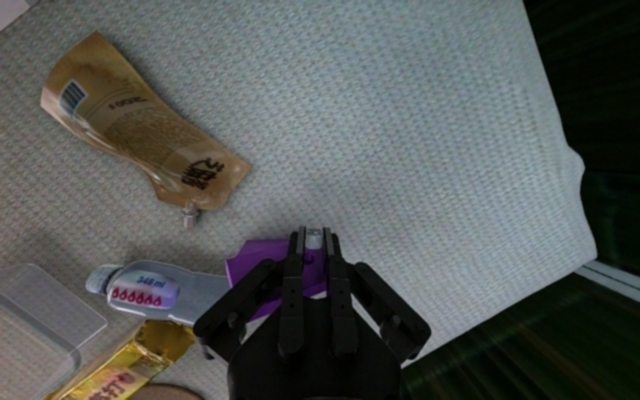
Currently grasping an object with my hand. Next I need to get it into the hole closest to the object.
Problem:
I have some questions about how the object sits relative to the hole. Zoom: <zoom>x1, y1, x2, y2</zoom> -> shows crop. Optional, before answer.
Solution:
<zoom>270, 200, 370, 300</zoom>
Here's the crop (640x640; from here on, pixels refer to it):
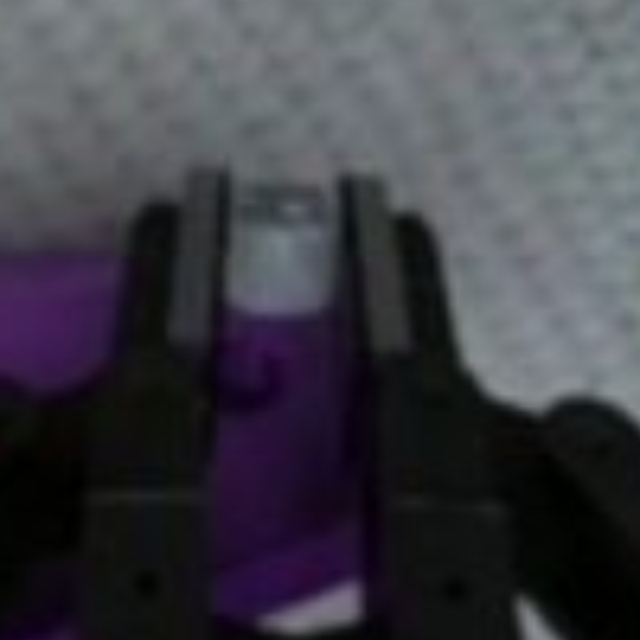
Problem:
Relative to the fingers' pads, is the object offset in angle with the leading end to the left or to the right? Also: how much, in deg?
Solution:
0°
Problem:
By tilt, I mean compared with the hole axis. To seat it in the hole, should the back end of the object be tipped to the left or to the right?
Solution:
right
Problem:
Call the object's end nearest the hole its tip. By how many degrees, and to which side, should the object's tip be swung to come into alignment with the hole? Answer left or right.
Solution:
6 degrees, left
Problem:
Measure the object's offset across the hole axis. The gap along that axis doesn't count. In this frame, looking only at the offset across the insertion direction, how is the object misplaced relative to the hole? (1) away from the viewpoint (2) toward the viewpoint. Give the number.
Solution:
2
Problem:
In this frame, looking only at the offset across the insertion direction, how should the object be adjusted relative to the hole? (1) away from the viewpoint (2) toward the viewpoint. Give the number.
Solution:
1
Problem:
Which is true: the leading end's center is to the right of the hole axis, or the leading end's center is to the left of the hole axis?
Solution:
Right
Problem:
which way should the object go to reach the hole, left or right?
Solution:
left
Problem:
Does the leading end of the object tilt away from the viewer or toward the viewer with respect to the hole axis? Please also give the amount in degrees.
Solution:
Toward, 21°
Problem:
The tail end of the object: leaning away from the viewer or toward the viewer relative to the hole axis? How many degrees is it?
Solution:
Away, 21°
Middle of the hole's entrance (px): (231, 373)
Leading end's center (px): (277, 301)
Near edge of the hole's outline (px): (224, 413)
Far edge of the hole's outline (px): (238, 337)
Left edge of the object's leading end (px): (224, 297)
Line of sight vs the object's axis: 73°
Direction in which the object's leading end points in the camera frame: [-0.06, 1.00, 0.08]
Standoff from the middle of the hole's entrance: 16.7 mm
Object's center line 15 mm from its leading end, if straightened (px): (292, 215)
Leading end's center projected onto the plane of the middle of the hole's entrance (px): (262, 389)
